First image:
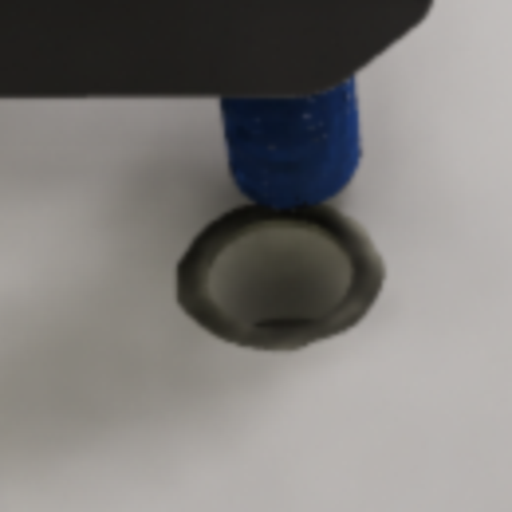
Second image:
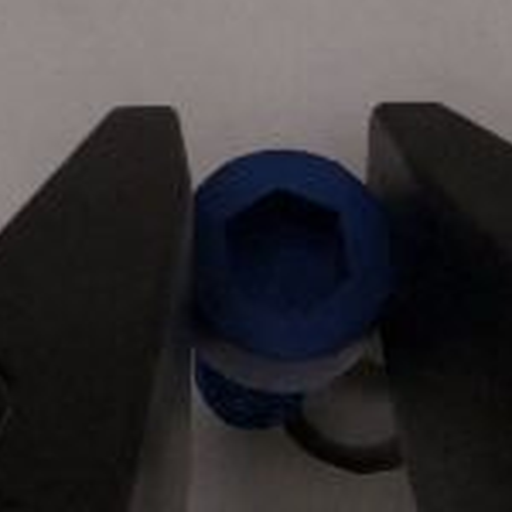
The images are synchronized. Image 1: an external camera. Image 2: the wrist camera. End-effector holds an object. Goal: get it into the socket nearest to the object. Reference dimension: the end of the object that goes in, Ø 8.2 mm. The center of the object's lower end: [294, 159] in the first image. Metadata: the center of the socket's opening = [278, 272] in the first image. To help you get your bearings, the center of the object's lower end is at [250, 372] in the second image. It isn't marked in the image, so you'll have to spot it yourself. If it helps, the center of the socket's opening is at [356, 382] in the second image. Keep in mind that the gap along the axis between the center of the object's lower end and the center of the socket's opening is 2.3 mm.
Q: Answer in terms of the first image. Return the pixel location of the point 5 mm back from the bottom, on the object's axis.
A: [289, 111]
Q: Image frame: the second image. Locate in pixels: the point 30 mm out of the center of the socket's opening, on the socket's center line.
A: [362, 246]
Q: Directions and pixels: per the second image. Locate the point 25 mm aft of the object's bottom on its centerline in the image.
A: [282, 264]
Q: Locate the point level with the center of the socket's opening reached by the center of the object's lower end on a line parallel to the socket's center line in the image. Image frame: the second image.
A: [251, 380]
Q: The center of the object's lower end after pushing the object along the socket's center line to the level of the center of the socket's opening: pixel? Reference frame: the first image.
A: [296, 184]
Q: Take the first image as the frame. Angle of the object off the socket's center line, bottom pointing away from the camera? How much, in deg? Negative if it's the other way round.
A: 6
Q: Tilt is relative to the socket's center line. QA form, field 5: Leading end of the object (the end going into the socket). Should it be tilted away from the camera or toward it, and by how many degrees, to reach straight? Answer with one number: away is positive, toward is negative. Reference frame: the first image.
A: -6°
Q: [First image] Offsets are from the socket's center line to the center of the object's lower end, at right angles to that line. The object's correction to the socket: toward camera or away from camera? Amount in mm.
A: Toward camera, 7.3 mm.
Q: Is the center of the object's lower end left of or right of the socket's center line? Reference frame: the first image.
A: Right
